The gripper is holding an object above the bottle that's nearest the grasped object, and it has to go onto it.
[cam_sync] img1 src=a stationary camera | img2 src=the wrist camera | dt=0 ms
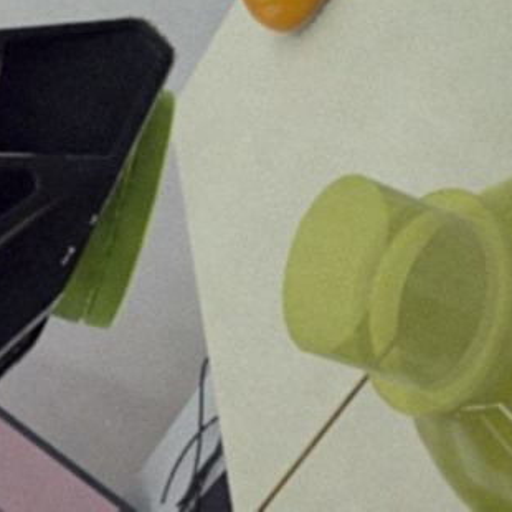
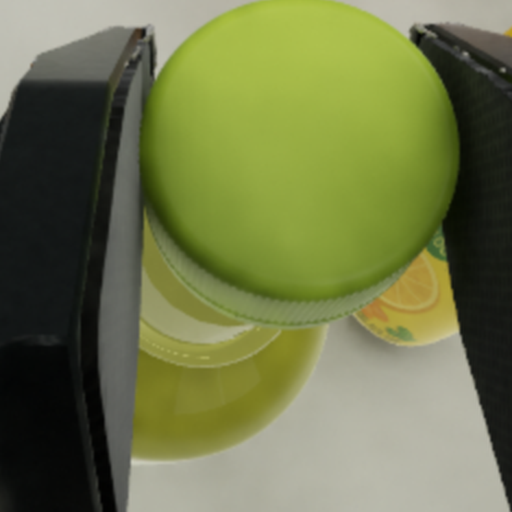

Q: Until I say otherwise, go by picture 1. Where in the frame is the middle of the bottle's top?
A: (330, 260)
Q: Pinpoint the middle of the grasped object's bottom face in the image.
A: (142, 207)
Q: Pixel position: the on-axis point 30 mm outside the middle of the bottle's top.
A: (126, 186)
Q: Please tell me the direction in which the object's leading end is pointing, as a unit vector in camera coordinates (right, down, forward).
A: [0.95, 0.29, 0.13]
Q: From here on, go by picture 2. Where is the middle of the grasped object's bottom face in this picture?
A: (286, 191)
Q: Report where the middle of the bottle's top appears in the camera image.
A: (228, 235)
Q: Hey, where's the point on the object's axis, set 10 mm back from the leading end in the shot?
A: (294, 163)
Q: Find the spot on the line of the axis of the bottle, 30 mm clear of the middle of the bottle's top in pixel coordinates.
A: (300, 169)
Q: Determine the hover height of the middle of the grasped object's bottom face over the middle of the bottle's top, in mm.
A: 27.1
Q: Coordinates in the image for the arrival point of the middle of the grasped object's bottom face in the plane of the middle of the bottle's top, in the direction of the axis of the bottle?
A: (224, 247)
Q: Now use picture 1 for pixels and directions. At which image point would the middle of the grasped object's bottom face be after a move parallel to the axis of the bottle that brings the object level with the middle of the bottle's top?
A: (326, 272)
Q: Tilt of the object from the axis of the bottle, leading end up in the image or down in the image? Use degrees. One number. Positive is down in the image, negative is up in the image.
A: -4
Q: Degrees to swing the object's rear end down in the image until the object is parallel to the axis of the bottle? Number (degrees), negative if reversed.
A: -4
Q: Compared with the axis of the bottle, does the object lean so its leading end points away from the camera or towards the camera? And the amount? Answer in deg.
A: 12 deg towards
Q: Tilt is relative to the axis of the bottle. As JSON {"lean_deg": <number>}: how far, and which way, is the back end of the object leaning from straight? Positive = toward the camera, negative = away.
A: {"lean_deg": -12}
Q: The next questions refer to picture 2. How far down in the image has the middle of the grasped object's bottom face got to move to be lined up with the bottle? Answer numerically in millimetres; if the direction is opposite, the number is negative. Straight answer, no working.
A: -1.6
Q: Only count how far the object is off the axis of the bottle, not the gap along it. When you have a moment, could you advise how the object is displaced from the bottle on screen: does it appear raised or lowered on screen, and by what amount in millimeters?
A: Lowered, 1.6 mm
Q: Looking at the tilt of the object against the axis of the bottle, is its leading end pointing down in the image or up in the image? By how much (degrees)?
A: 1 deg up
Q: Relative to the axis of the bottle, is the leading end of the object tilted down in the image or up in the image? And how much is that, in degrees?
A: 1 deg up
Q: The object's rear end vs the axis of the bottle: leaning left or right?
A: left
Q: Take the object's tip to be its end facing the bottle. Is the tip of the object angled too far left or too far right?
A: Too far right
